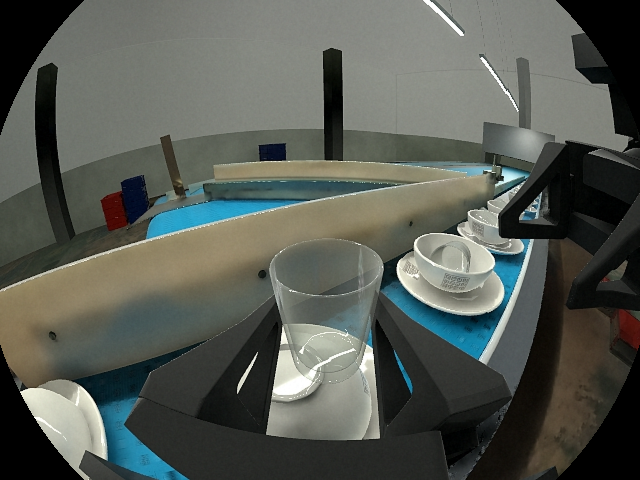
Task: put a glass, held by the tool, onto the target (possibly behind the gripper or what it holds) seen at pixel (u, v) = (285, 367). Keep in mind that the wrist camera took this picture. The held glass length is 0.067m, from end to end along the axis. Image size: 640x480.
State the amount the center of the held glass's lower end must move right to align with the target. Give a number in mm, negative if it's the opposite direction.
-25.3
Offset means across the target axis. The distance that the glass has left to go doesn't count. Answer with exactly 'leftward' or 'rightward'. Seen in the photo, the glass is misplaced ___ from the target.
rightward
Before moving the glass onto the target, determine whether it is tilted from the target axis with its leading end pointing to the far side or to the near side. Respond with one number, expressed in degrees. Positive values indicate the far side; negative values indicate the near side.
0
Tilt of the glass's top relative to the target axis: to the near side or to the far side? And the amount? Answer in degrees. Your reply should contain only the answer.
0 deg
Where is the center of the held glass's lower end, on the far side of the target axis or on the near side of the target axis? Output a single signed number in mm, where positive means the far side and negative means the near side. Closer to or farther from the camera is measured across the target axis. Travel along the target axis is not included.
3.4
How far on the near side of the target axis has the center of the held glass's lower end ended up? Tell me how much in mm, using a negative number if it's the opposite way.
-3.4
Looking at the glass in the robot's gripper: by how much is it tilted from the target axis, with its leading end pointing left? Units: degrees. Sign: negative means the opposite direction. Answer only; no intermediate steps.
-1
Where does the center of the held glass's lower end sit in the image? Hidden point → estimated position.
(327, 357)
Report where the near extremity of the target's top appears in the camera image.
(286, 401)
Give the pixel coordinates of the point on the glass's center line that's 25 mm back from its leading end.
(327, 329)
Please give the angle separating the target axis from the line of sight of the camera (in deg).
34
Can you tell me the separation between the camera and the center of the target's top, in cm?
14.4 cm
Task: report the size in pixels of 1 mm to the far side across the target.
1.3
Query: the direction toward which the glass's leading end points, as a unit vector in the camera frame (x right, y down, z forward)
[0.03, 0.91, 0.42]
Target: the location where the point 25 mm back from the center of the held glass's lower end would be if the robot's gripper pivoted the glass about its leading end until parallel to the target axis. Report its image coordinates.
(328, 329)
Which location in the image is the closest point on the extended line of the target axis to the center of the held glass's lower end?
(285, 365)
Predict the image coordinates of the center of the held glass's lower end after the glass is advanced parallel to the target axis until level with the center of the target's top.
(327, 360)
